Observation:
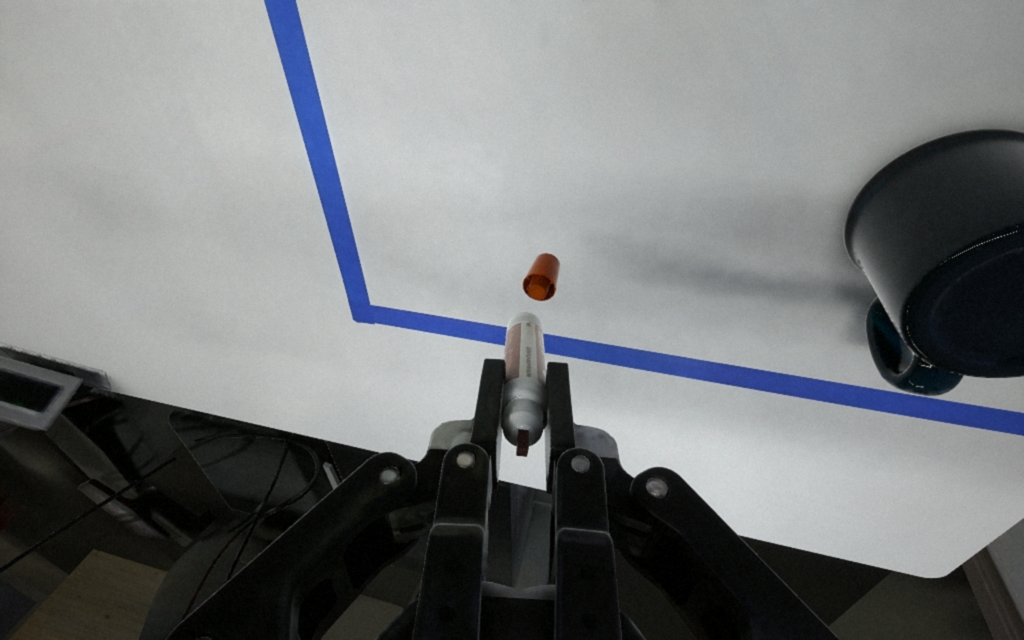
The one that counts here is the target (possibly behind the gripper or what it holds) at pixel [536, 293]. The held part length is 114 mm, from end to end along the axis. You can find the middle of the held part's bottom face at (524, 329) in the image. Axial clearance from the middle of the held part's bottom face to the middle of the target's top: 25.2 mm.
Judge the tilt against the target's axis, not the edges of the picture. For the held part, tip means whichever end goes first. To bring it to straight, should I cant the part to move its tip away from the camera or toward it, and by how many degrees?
Tip toward the camera, 27°

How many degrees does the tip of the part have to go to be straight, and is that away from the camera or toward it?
27°, toward the camera

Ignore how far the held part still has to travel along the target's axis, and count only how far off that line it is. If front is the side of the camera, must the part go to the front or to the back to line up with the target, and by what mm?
To the front, 3.5 mm.

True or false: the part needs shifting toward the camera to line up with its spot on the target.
True

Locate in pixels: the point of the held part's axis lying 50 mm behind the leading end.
(524, 366)

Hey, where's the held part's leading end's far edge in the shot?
(519, 345)

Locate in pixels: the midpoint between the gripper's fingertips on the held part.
(524, 382)

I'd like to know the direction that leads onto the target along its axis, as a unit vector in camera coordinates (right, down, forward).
[0.25, -0.63, 0.74]

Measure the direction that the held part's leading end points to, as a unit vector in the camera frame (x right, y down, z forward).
[0.03, -0.28, 0.96]

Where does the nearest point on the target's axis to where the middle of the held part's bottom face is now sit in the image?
(525, 323)

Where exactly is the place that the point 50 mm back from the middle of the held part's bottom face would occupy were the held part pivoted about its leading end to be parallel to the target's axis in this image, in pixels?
(497, 406)

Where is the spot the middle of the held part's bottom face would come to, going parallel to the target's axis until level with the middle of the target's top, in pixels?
(535, 298)

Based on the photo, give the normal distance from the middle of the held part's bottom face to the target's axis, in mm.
3.5 mm
